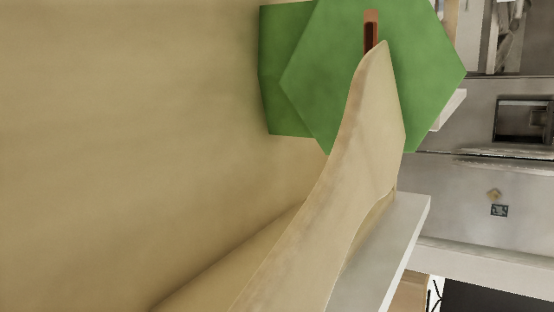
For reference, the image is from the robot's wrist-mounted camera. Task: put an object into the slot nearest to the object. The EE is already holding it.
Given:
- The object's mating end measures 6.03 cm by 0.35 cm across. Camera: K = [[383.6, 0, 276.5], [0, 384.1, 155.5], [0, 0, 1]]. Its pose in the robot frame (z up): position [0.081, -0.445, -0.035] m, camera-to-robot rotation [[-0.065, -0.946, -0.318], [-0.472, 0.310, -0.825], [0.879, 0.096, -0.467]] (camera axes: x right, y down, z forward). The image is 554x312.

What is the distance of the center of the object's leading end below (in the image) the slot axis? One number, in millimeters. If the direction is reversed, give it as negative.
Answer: 6.0
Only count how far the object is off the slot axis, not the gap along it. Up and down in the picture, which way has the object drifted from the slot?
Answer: Down
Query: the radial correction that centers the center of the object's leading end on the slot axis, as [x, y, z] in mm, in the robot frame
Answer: [6.9, 5.2, -12.5]
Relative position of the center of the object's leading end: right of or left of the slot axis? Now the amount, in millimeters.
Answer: 14.0 mm right
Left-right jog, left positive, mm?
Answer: 14.0 mm
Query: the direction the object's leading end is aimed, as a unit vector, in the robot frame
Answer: [0.10, -0.99, -0.08]
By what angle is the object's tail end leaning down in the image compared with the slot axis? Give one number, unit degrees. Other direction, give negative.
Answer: 7
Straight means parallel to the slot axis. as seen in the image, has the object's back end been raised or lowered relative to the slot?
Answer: it's been lowered.
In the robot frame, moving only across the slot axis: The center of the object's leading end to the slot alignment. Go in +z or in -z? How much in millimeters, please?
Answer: 12.5 mm -z
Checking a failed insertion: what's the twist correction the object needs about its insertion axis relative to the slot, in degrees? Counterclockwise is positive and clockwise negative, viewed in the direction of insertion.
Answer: -12°
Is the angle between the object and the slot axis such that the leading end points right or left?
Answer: Right
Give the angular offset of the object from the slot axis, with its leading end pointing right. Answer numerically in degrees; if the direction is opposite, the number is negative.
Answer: 17
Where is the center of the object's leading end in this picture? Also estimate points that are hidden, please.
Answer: (394, 90)
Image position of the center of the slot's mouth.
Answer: (370, 78)
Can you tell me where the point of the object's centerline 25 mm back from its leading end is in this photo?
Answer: (388, 102)
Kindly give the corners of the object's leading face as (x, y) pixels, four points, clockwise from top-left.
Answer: (382, 43), (388, 42), (406, 133), (400, 133)
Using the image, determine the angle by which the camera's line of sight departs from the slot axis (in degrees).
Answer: 11
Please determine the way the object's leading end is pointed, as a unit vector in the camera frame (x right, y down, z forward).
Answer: [0.39, -0.41, 0.82]
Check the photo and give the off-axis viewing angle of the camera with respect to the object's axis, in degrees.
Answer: 17
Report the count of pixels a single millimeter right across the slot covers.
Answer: 1.7
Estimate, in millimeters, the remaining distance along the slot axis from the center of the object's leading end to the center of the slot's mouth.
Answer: Can't tell exactly from nearly end-on: about 0 to 8 mm. A look from the side would settle it.
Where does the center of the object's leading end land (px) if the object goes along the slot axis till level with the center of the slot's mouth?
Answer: (393, 88)
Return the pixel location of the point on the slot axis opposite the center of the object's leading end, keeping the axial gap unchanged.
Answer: (371, 79)
